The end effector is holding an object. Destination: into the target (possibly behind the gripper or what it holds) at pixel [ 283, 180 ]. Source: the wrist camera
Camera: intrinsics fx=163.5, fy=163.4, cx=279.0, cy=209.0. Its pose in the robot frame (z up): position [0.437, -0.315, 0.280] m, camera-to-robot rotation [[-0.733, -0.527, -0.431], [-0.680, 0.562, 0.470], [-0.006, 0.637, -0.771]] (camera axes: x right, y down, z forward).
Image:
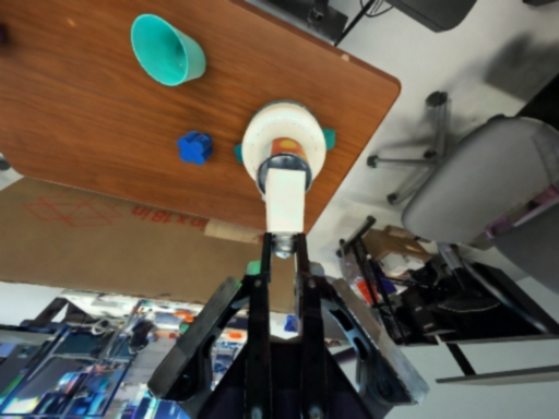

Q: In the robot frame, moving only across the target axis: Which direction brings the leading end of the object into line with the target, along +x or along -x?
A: -x
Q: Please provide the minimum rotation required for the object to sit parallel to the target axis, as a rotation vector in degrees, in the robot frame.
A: [25, 24, 0]
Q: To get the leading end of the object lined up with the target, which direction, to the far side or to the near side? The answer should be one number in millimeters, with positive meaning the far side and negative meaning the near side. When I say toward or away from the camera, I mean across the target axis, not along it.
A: 11.7
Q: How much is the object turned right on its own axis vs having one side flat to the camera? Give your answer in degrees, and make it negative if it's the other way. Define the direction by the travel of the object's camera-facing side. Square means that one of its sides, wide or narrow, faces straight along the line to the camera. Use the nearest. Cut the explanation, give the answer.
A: 12
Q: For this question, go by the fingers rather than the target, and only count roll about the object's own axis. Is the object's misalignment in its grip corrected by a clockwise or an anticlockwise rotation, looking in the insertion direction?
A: Anticlockwise
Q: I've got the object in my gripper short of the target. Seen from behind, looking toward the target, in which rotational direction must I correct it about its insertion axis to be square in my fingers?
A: Counter-clockwise
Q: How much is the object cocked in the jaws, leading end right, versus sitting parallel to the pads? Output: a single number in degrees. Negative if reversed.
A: -1
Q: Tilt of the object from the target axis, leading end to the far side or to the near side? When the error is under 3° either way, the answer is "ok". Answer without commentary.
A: Near side
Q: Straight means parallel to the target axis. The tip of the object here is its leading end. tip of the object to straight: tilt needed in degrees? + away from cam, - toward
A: +35°
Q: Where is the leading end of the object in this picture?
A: (283, 177)
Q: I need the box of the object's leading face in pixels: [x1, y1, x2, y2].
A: [265, 167, 306, 185]
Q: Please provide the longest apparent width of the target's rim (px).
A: 51 px
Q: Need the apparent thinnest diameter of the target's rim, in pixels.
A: 45 px
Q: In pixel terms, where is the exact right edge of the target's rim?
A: (309, 179)
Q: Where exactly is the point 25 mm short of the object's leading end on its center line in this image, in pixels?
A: (284, 200)
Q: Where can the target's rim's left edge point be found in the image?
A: (258, 181)
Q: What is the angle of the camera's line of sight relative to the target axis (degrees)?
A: 30°
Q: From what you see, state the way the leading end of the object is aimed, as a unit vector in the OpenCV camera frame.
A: [0.00, -0.96, 0.27]
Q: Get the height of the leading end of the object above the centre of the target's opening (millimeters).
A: 13.7 mm
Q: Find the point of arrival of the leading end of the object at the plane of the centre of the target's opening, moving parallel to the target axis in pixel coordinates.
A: (283, 171)
